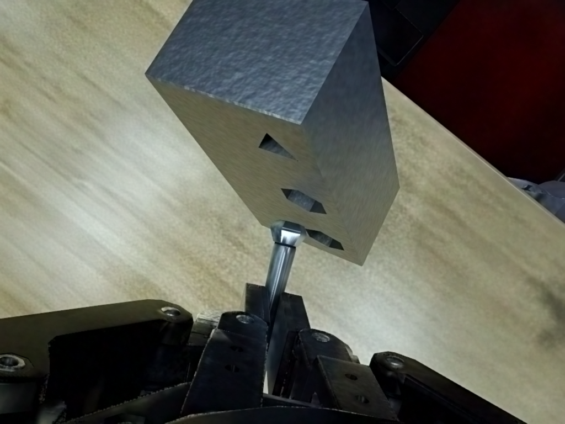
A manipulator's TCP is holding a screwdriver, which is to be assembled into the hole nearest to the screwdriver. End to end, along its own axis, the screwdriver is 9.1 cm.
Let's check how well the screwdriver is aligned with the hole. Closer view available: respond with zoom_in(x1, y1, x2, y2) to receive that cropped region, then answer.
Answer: zoom_in(190, 110, 400, 320)
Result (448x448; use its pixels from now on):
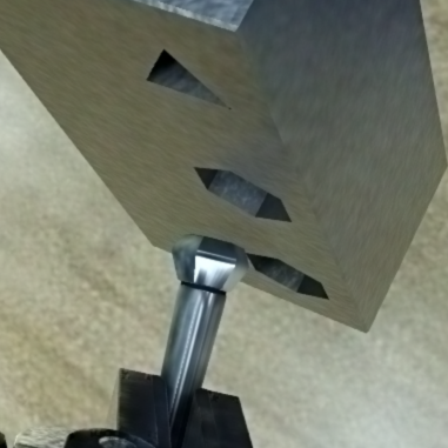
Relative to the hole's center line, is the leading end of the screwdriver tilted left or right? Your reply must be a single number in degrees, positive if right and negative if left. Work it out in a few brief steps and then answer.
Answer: Leading end at (215, 239)
20 mm back along its center line: (184, 366)
If it were straight, that would be at (154, 354)
The difference has a component of 32.7 px right
At about 6.63 px/mm, that's 32.7 / 6.63 = 4.9 mm
Its rear end leans asin(4.9 / 20) = 14° that way, so its leading end points left
Final answer: -14
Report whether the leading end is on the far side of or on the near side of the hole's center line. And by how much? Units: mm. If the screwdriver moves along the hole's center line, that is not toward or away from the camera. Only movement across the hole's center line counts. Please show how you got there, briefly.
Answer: Leading end at (215, 239), hole at (242, 194)
Gap along the axis ≈ 6.9 mm
Pushed straight in, it lands at (235, 201)
Its miss has a component of 9.0 px to the far side
Scale that way ≈ 1.86 px/mm
Offset = 9.0 / 1.86 = 4.8 mm
Final answer: Far side, 4.8 mm
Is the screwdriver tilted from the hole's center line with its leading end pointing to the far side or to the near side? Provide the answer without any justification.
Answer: Near side
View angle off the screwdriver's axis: 86 deg
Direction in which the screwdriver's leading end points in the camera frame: [0.23, -0.97, 0.08]
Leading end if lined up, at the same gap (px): (222, 234)
